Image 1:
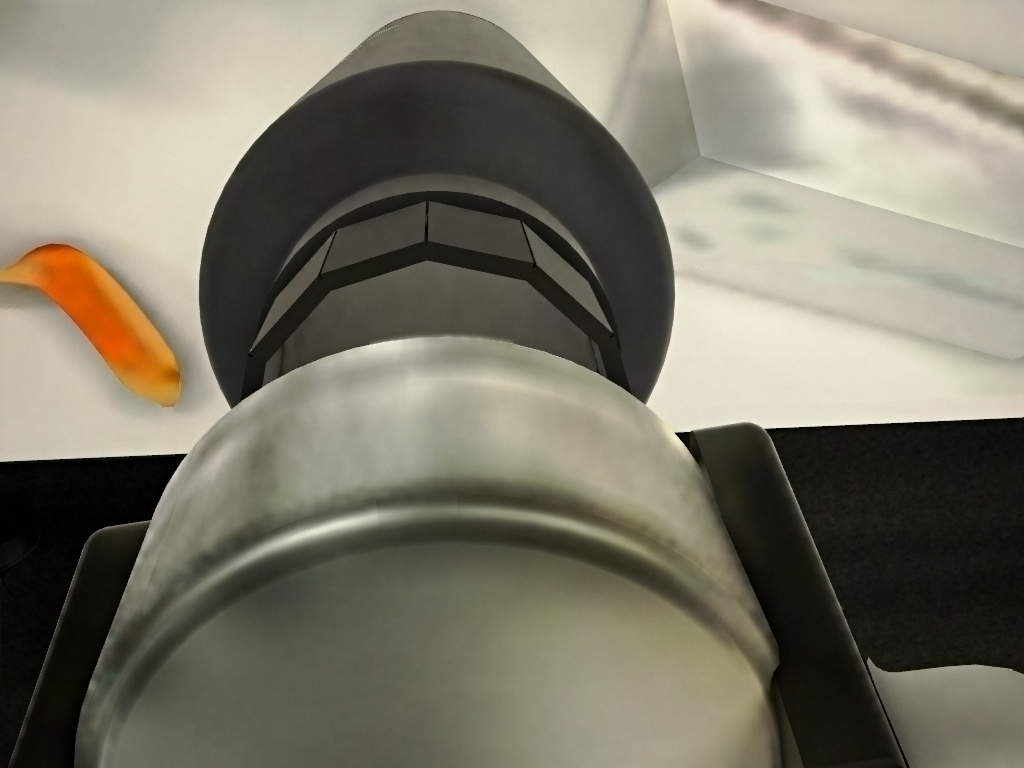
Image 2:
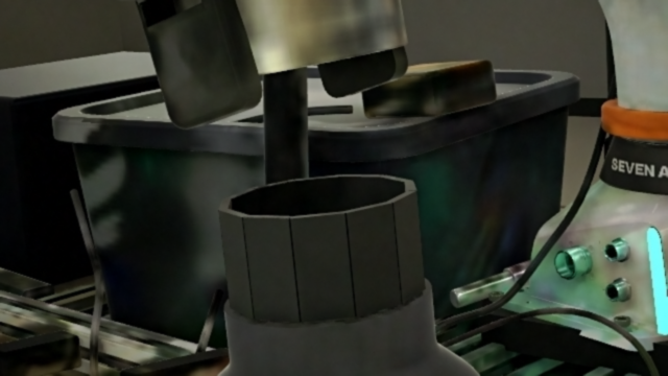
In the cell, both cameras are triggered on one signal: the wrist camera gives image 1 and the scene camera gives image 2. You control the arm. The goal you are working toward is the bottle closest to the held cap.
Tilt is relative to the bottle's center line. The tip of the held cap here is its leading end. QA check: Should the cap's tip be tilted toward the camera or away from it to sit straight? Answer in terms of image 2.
The tip should be tilted 4° away from the camera.
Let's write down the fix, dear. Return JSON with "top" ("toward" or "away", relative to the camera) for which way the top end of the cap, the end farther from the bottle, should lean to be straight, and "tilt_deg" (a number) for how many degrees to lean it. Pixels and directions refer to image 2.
{"top": "toward", "tilt_deg": 4}
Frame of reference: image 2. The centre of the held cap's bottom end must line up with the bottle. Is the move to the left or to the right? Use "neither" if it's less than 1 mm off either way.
Right
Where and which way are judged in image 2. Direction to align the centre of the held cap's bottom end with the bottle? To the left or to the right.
Right
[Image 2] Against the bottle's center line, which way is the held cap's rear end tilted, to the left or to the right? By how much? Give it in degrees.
Left, 5°
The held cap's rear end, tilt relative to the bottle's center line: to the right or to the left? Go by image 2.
Left
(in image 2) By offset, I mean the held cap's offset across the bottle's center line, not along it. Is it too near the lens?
No
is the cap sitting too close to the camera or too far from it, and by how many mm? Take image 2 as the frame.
too far from the camera, 2 mm
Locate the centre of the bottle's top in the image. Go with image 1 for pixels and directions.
(438, 443)
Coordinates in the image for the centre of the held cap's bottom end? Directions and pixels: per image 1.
(440, 601)
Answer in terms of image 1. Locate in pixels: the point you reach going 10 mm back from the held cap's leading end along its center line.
(443, 678)
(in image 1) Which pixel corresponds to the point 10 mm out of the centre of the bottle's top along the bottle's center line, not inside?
(437, 481)
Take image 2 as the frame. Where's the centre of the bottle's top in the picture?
(317, 194)
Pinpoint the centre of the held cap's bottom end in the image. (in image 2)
(294, 65)
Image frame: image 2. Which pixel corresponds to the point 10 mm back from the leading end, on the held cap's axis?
(285, 20)
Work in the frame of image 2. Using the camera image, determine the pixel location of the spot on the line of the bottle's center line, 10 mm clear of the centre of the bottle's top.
(313, 149)
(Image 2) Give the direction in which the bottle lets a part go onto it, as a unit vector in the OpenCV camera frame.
[0.09, 0.98, 0.18]
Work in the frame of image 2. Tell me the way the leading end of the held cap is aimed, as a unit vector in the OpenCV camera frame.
[0.19, 0.98, 0.12]
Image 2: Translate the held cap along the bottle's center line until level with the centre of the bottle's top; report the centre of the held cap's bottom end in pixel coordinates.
(306, 193)
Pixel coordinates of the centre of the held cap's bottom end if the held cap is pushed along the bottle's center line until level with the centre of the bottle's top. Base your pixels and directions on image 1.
(442, 469)
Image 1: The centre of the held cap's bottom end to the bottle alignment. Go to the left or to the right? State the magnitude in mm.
0 mm
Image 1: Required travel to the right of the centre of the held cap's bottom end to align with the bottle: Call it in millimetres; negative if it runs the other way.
0
